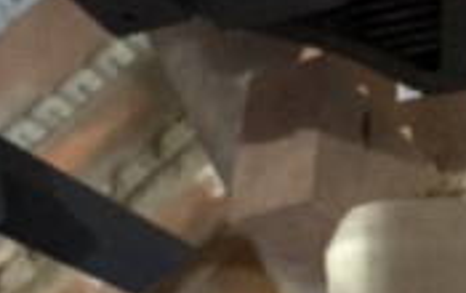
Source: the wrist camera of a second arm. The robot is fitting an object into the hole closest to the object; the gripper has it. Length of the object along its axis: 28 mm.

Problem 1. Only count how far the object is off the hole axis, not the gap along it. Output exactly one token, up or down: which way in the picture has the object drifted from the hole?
up

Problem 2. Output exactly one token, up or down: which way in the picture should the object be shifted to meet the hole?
down

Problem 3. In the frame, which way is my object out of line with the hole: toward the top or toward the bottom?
top
